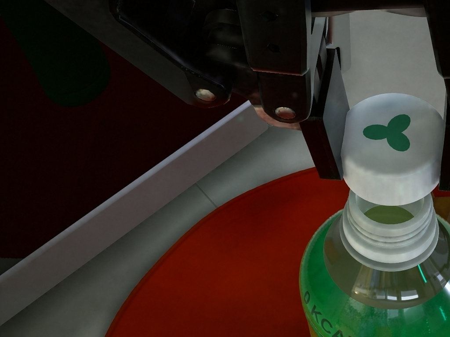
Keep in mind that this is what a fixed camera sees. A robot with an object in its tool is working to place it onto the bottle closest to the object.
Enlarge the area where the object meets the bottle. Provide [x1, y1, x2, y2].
[290, 80, 450, 240]
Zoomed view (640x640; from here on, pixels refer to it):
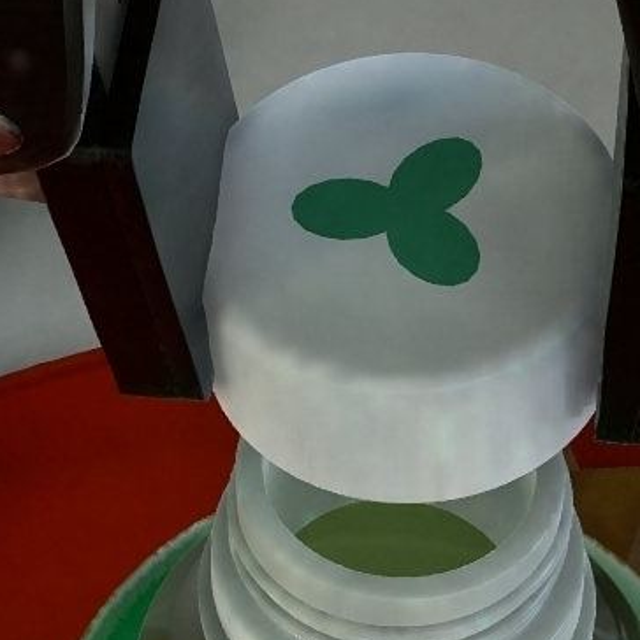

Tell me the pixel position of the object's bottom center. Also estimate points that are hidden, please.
(405, 334)

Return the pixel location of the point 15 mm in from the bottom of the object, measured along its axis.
(401, 220)

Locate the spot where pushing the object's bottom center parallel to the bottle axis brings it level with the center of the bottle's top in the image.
(402, 426)

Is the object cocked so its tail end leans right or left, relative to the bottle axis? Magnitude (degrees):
left, 2°

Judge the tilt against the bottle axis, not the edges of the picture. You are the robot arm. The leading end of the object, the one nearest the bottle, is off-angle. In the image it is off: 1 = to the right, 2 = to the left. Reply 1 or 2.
1

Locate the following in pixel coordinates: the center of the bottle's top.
(397, 463)

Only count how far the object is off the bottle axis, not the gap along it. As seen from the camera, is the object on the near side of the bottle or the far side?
far

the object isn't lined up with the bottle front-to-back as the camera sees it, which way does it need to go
forward, toward the camera

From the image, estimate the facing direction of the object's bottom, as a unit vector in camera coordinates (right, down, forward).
[0.25, 0.54, 0.80]

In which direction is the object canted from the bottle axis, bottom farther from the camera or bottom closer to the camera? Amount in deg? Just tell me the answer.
farther, 6°

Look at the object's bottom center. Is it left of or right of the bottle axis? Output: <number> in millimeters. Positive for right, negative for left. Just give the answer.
0.2

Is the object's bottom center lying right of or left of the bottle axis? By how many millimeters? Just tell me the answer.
right, 0.2 mm
